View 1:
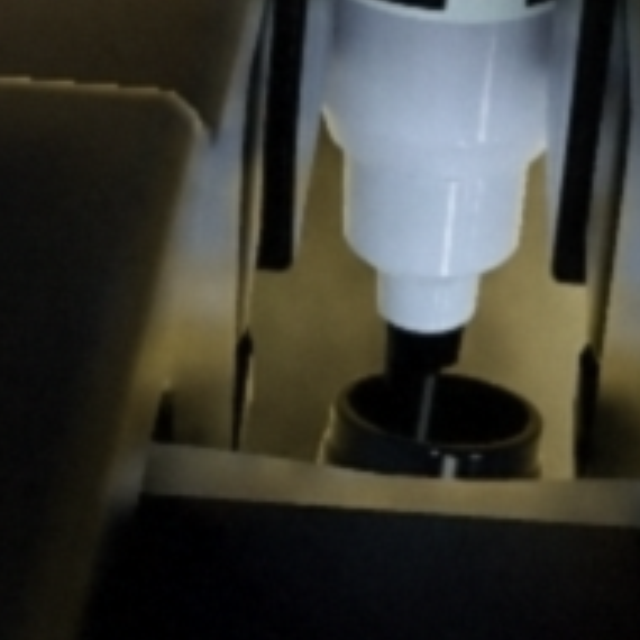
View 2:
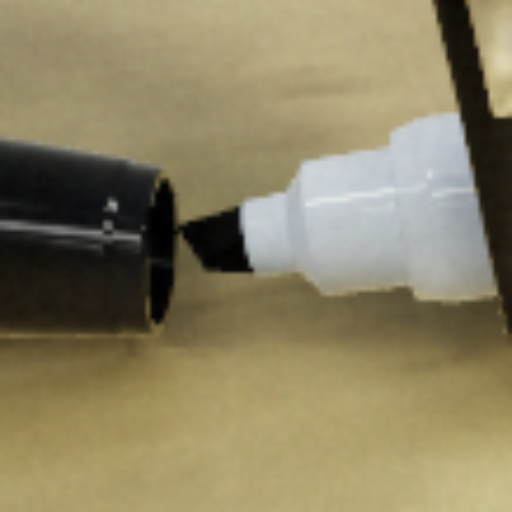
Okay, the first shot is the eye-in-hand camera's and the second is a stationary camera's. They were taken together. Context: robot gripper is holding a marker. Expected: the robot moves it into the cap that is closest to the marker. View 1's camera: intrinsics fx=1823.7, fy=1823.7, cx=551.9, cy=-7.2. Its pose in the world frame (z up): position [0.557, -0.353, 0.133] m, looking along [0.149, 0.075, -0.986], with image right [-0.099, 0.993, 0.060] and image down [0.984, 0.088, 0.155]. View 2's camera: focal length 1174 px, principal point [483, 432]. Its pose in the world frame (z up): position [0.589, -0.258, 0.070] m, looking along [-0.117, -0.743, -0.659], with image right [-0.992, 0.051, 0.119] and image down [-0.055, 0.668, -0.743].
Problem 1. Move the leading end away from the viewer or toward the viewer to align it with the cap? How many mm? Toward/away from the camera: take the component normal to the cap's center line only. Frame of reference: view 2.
2.2 mm toward

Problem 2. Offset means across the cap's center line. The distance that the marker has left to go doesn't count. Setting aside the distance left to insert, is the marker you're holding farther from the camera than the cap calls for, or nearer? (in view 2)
Farther

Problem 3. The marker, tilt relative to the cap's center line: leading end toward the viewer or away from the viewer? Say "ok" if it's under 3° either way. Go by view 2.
away

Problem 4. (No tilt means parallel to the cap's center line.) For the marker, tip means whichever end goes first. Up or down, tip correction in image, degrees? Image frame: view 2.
Up 13°

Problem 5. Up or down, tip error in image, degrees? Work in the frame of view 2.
Down 13°
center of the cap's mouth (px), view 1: [439, 407]
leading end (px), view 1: [407, 387]
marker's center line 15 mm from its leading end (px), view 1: [420, 203]
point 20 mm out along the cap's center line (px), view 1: [476, 135]
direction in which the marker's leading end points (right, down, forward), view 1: [-0.09, 0.92, 0.38]
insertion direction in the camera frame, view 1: [-0.14, 0.98, 0.15]
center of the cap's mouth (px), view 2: [162, 252]
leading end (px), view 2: [178, 242]
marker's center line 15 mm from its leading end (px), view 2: [341, 218]
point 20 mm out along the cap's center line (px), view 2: [386, 272]
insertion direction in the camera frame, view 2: [-0.99, -0.08, -0.09]
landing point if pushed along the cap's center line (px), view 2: [167, 241]
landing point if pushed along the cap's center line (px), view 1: [405, 401]

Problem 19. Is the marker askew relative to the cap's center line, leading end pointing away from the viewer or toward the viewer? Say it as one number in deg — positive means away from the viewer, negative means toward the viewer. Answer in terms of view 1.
14

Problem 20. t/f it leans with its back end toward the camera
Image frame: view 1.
true
